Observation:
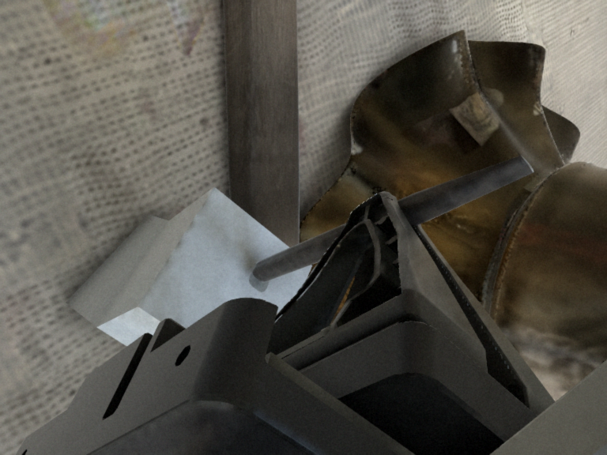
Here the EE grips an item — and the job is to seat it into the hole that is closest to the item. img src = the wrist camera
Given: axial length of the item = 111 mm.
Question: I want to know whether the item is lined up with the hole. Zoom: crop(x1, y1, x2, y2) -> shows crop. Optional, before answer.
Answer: crop(210, 220, 310, 320)
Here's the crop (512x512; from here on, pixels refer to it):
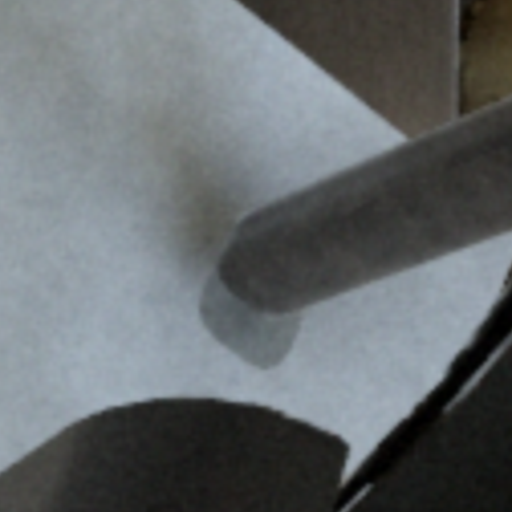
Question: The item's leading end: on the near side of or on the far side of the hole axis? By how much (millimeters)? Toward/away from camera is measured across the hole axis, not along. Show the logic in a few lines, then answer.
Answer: Leading end at (256, 267), hole at (253, 305)
Gap along the axis ≈ 2.7 mm
Pushed straight in, it lands at (237, 275)
Its miss has a component of 3.5 px to the near side
Scale that way ≈ 10.97 px/mm
Offset = 3.5 / 10.97 = 0.3 mm
Answer: Near side, 0.3 mm
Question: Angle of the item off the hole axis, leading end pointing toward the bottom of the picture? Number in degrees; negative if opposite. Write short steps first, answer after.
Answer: Leading end at (256, 267)
20 mm back along its center line: (413, 203)
If it were straight, that would be at (410, 201)
The difference has a component of 3.4 px toward the bottom of the picture
At about 14.49 px/mm, that's 3.4 / 14.49 = 0.2 mm
Its tail end leans asin(0.2 / 20) = 1° that way, so its leading end points toward the top of the picture
Answer: -1
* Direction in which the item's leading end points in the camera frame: [-0.60, 0.28, 0.75]
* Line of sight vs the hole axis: 35 degrees
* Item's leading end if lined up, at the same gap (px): (273, 298)
